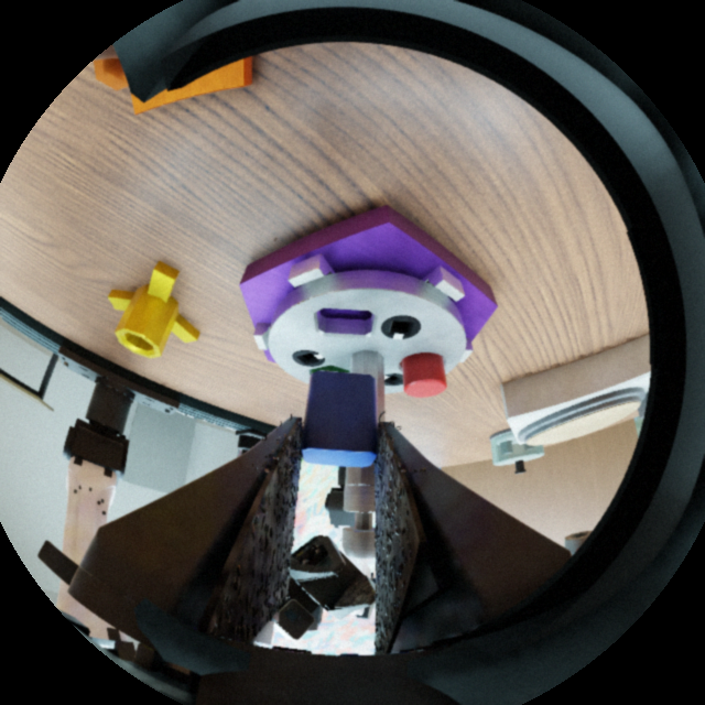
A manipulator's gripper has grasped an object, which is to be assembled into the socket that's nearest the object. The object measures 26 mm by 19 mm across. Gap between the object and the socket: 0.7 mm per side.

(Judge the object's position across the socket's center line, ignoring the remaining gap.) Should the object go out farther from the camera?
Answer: Yes
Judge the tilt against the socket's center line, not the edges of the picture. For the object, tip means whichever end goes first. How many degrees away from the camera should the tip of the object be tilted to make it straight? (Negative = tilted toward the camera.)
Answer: -9.1°
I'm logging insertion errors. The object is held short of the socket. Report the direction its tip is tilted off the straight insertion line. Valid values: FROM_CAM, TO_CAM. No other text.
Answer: FROM_CAM
